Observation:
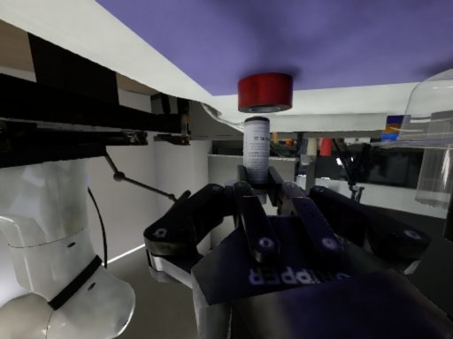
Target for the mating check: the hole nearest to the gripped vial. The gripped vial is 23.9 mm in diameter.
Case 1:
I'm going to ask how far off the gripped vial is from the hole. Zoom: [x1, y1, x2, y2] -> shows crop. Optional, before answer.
[180, 80, 320, 220]
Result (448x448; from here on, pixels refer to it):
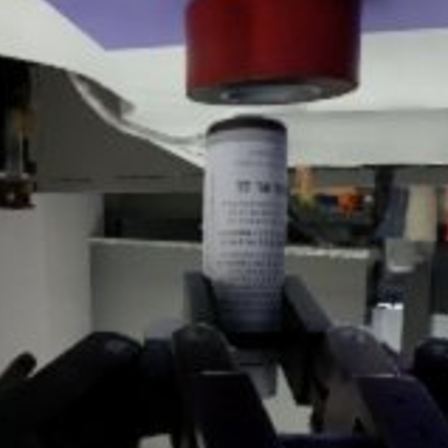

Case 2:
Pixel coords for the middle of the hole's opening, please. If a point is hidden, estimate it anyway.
[270, 94]

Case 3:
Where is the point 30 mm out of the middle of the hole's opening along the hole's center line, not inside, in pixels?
[268, 193]

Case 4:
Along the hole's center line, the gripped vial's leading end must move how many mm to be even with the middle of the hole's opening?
10.5 mm

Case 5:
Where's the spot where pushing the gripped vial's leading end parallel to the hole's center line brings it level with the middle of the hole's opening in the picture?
[246, 89]

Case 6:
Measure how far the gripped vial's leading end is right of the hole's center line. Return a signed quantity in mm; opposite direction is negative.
-6.9

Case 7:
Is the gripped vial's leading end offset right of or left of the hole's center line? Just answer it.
Left

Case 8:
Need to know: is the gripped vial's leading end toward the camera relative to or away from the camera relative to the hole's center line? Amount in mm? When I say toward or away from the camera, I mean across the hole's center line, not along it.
Can't tell exactly from this view: probably between 26.0 mm toward and 4.0 mm toward. A closer look or another angle would help.

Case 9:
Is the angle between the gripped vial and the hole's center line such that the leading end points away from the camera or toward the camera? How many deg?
Away, 10°

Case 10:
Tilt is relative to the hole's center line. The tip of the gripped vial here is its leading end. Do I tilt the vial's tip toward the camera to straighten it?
Yes.
